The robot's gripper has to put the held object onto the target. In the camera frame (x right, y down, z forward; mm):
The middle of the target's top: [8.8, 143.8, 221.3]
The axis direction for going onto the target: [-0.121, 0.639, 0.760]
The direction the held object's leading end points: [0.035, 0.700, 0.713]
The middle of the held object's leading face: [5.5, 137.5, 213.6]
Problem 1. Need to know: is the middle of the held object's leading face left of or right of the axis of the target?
left

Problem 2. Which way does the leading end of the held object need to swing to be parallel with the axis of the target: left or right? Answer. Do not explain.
left

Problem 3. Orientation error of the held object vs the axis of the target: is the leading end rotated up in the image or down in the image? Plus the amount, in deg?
down, 4.4°
